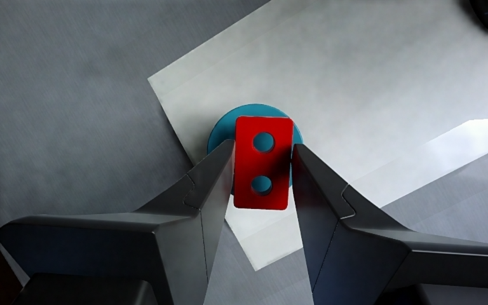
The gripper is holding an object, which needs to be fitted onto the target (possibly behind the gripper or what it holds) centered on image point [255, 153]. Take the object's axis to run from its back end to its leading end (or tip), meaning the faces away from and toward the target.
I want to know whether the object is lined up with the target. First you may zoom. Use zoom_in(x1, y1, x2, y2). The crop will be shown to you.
zoom_in(160, 80, 340, 260)
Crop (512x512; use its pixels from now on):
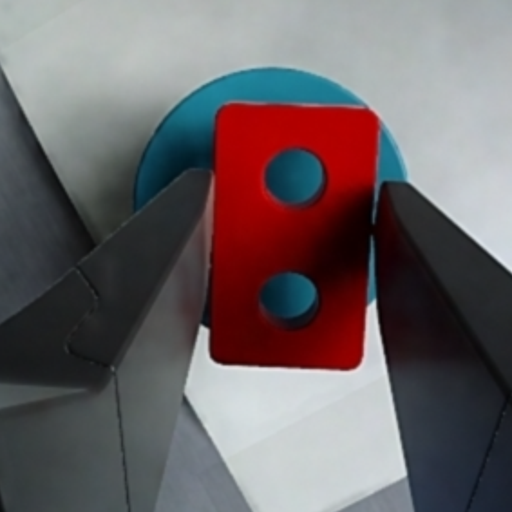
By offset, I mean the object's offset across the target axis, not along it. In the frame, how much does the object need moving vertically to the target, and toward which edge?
3.0 mm, toward the top edge
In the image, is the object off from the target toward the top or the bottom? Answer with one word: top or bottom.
bottom
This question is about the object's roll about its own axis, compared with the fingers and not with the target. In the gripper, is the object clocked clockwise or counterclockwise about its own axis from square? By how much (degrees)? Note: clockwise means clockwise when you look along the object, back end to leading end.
counterclockwise, 1 degree
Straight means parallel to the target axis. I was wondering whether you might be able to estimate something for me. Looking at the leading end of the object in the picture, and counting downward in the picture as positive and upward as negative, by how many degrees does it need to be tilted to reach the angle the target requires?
+6°
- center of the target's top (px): [270, 208]
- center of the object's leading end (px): [289, 232]
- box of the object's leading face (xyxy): [210, 100, 374, 356]
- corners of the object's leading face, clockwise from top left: [217, 100], [374, 106], [357, 356], [210, 349]
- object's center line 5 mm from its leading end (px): [290, 239]
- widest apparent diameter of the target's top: 281 px
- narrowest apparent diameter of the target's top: 277 px
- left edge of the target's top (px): [130, 207]
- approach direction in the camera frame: [0.06, -0.09, 0.99]
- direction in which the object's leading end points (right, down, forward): [0.03, -0.19, 0.98]
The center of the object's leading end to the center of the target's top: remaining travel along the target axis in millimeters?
Can't tell exactly from nearly end-on: probably 3 to 18 mm. A side view would help.
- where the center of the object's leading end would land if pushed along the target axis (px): [289, 224]
